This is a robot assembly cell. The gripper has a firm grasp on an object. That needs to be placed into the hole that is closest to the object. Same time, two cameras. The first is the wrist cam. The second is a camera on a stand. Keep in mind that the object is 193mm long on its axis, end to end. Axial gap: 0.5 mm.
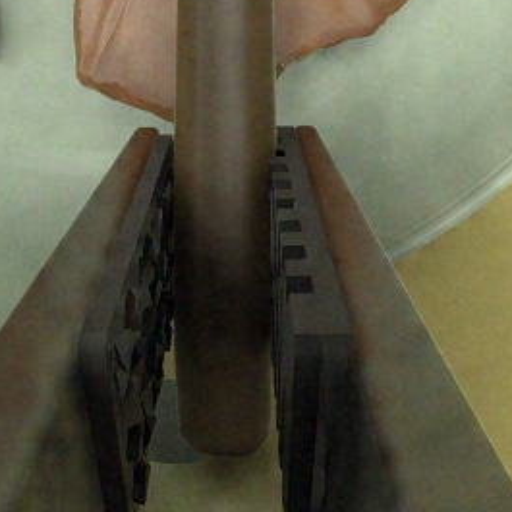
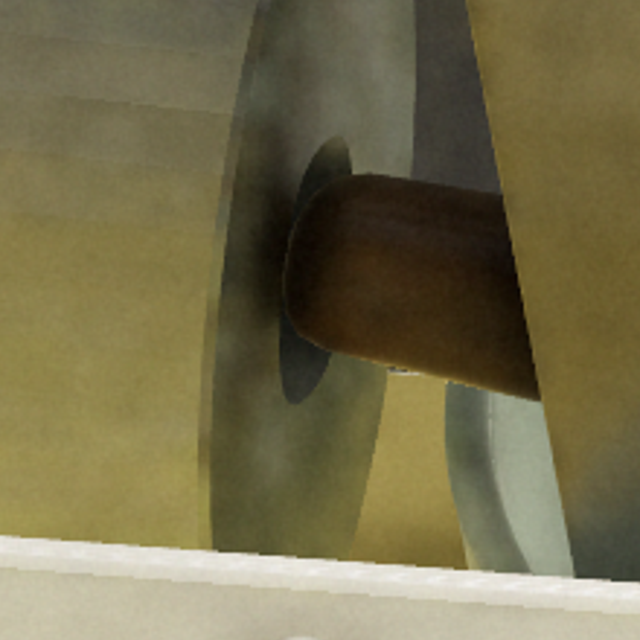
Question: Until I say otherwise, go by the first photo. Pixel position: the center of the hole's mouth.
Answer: x=170, y=417
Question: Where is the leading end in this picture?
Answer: x=225, y=440
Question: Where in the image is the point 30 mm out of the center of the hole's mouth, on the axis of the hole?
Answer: x=168, y=229
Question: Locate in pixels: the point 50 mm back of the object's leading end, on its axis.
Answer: x=225, y=83
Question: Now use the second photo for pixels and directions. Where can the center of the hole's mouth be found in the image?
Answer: x=316, y=269
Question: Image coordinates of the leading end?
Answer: x=294, y=252
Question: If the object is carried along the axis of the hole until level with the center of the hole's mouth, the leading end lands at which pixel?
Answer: x=285, y=251
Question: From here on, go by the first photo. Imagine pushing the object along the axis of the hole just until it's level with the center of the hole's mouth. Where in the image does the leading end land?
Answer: x=224, y=444
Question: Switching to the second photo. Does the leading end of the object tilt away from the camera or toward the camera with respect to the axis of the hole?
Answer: Toward
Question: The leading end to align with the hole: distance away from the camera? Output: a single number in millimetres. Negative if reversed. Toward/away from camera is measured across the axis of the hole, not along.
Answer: 9.5
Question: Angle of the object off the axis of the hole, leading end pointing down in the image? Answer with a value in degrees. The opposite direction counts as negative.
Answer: -4
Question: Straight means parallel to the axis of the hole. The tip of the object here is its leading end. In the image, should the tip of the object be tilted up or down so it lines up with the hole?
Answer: down
